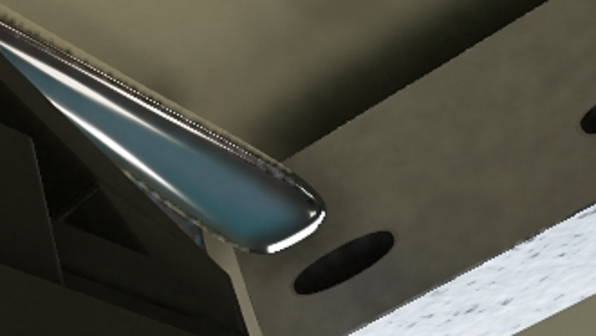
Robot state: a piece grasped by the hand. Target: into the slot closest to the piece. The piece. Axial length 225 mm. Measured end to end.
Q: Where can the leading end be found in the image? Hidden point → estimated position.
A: (301, 235)
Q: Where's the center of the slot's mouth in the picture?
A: (343, 263)
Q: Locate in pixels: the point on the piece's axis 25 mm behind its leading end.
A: (194, 167)
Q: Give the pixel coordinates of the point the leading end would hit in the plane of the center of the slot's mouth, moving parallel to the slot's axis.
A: (318, 246)
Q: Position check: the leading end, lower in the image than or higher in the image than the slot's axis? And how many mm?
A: 0.2 mm higher
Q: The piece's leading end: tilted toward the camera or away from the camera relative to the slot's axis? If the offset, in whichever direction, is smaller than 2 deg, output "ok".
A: toward
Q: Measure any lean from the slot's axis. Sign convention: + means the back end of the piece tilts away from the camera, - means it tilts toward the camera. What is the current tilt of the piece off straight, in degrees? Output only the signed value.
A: +13
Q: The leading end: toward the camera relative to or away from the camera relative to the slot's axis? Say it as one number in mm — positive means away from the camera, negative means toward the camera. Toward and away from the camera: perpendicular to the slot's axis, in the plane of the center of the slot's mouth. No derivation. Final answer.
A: 5.5
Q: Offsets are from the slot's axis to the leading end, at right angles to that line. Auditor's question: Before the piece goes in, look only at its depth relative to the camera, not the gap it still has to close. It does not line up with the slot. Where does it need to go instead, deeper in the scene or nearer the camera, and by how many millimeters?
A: Nearer the camera, 5.5 mm
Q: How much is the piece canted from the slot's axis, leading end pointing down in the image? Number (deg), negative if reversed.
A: 0
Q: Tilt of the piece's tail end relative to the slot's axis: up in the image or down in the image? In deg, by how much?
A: 0 deg
